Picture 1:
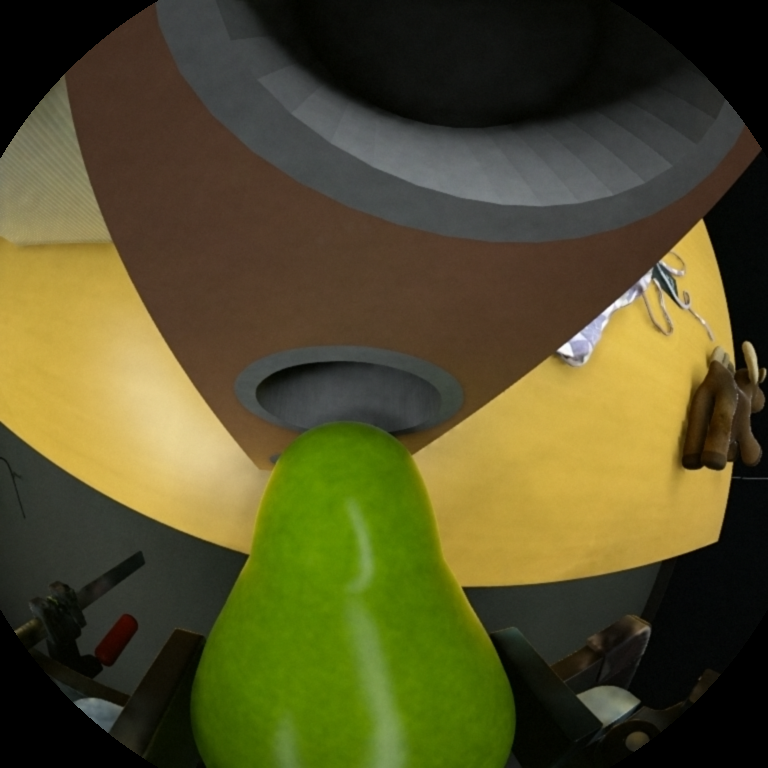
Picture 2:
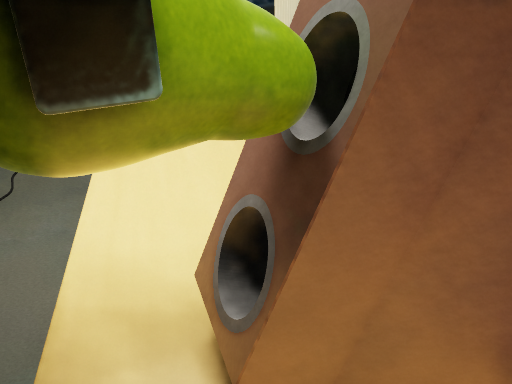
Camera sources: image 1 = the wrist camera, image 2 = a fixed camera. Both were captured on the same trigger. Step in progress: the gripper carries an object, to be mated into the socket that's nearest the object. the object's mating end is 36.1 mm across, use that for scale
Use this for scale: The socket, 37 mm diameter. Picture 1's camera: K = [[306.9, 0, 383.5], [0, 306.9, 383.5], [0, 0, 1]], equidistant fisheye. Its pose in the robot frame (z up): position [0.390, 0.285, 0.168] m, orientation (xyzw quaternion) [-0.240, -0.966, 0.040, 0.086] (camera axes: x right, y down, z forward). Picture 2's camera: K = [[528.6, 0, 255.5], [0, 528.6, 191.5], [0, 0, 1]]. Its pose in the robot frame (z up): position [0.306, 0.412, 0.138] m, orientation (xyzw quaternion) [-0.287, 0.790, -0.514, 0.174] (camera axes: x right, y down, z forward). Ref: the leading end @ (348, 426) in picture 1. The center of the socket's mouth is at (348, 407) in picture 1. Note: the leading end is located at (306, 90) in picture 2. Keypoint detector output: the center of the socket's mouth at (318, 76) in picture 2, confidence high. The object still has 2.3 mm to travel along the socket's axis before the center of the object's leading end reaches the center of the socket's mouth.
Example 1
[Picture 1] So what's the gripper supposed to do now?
Tilt the object's back end 3 deg nearer to the camera, pivoting on its leading end. Shift the object 0.47 cm nearer to the camera. Then guide it straight in.
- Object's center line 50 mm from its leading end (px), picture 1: (349, 656)
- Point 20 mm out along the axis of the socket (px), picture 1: (345, 510)
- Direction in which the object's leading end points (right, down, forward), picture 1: [-0.01, -0.92, 0.38]
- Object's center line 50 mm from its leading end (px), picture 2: (131, 48)
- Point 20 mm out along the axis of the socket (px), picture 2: (256, 56)
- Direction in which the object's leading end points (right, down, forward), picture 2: [0.89, 0.12, 0.43]
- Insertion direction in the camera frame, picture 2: [0.88, 0.18, 0.43]
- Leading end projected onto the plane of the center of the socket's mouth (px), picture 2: (313, 92)
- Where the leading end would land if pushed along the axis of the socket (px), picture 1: (348, 415)
